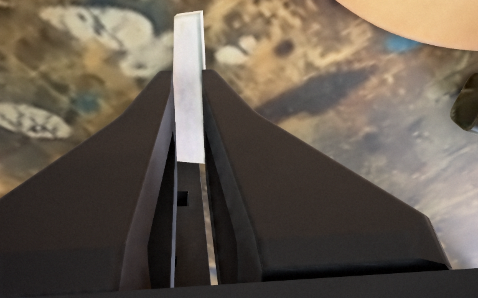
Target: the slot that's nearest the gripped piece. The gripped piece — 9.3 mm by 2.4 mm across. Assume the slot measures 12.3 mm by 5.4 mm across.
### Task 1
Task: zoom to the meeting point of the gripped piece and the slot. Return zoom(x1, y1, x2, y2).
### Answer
zoom(40, 10, 290, 260)
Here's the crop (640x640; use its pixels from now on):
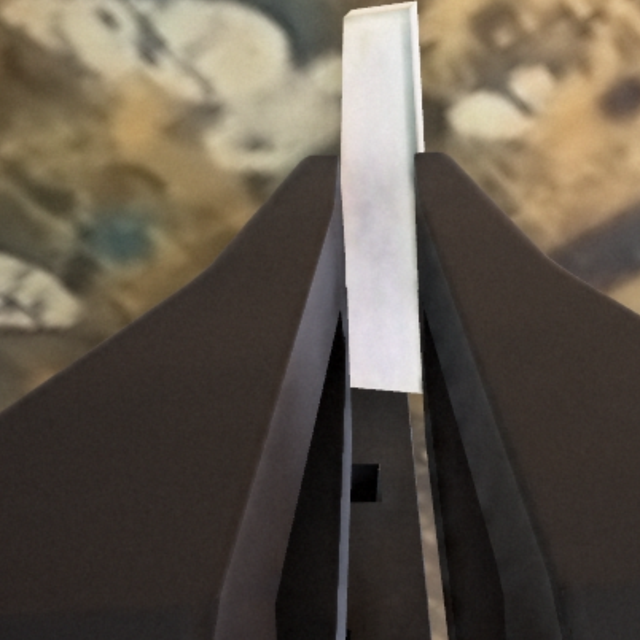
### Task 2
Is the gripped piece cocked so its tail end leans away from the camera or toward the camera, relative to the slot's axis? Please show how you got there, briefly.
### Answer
If it were straight, the gripped piece would be seen about 46° from end-on
It's seen about 59° from end-on
Its tail end leans 59 - 46 = 13° away from the camera, so its leading end points toward the camera
Answer: away
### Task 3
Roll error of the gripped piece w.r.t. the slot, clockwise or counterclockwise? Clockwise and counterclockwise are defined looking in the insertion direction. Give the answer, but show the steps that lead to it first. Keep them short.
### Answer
Across its leading end, its midline runs from (340, 379) to (432, 391)
Matched to the slot, that would run from (338, 387) to (433, 382)
So it's rolled about 19° clockwise
Answer: clockwise
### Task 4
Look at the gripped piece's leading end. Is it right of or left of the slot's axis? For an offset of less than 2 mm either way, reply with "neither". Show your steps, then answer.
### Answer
Leading end at (386, 385), slot at (321, 483)
Gap along the axis ≈ 15.1 mm
Pushed straight in, it lands at (377, 488)
Its miss has a component of 56.2 px right
Scale that way ≈ 9.61 px/mm
Offset = 56.2 / 9.61 = 5.8 mm
Answer: right
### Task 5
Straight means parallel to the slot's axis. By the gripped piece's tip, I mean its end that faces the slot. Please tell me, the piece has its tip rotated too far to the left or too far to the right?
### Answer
Too far to the right.
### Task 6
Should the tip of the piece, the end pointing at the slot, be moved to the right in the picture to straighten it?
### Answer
No
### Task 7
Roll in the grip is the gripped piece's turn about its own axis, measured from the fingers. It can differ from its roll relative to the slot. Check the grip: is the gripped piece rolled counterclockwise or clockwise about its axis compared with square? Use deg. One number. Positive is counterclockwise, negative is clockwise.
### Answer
-16
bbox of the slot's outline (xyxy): [261, 463, 381, 503]
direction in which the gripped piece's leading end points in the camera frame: [-0.03, 0.87, 0.50]
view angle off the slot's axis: 42°
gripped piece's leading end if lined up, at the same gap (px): (326, 379)
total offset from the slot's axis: 5.8 mm
